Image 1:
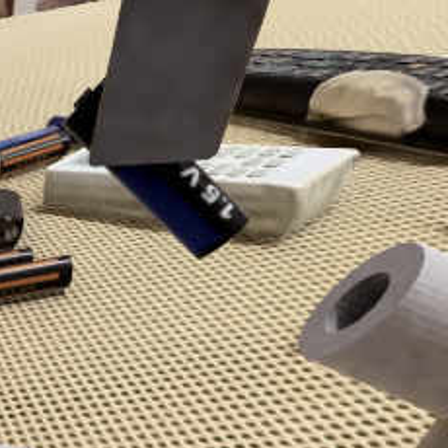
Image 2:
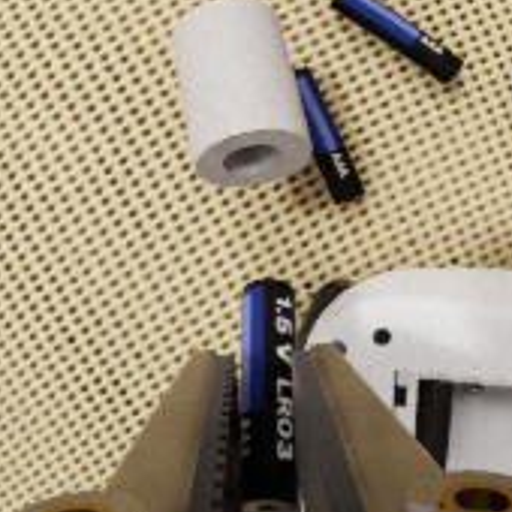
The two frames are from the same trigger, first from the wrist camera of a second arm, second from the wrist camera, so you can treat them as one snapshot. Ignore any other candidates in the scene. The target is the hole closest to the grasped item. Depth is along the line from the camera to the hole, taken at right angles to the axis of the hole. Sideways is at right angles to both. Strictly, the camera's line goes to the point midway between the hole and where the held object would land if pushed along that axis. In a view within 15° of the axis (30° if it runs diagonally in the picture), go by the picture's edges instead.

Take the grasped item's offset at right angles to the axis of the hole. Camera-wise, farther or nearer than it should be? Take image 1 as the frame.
Farther

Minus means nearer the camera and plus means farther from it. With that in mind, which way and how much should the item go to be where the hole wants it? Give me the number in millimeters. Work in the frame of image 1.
-2 mm

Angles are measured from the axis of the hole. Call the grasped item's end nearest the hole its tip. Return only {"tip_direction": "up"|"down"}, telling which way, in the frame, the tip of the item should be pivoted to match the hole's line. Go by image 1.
{"tip_direction": "up"}

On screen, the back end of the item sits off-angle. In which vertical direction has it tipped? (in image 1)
Up
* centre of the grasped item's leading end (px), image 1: (224, 240)
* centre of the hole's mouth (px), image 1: (355, 302)
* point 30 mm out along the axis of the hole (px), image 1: (221, 245)
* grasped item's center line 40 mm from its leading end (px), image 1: (94, 110)
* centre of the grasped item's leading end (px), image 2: (268, 290)
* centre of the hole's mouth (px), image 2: (253, 160)
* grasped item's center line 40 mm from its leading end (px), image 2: (268, 489)
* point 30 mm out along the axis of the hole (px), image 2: (280, 291)
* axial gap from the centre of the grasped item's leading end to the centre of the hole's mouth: 30 mm
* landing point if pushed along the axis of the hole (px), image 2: (242, 160)
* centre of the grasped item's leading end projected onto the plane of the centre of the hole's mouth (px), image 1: (355, 295)
